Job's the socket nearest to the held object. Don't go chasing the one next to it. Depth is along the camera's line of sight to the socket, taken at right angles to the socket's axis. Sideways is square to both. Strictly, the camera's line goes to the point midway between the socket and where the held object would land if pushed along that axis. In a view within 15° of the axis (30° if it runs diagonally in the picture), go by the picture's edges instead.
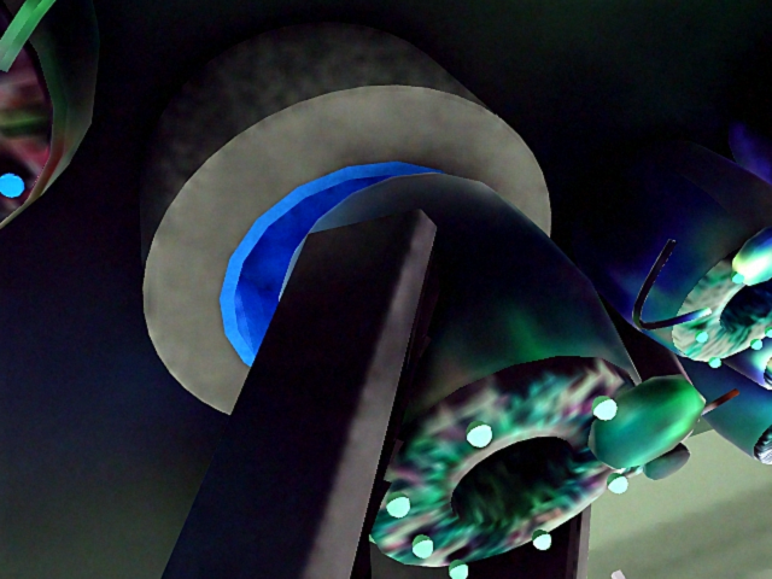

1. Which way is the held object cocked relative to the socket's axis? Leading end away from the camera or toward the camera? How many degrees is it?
Away, 1 degree

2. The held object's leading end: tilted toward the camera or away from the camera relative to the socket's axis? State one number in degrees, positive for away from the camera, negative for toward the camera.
1

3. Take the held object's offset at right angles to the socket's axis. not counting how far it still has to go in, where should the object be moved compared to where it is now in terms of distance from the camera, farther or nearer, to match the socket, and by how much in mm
farther, 2.2 mm

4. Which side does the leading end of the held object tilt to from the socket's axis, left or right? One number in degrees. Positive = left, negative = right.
-1

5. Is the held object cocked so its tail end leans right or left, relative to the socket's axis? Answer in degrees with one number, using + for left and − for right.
1

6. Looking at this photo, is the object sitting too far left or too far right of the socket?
It's sitting too far right.

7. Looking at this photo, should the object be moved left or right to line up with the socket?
It should be moved left.

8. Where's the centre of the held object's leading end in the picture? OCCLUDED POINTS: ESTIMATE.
(403, 282)

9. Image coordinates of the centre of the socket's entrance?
(366, 292)

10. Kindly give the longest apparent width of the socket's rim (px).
263 px

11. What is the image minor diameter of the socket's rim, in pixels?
193 px

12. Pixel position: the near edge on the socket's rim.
(311, 194)

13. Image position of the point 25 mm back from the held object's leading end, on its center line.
(453, 371)

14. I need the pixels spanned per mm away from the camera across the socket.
3.6

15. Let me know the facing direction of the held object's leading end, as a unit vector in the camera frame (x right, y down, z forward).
[-0.30, -0.60, 0.74]

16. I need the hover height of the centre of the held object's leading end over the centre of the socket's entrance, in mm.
4.7 mm

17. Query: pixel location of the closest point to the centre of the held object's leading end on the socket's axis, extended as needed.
(373, 306)

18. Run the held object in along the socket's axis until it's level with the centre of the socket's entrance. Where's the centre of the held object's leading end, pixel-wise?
(395, 268)

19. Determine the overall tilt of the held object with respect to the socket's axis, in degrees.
1 degree

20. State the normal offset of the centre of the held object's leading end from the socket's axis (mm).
7.8 mm
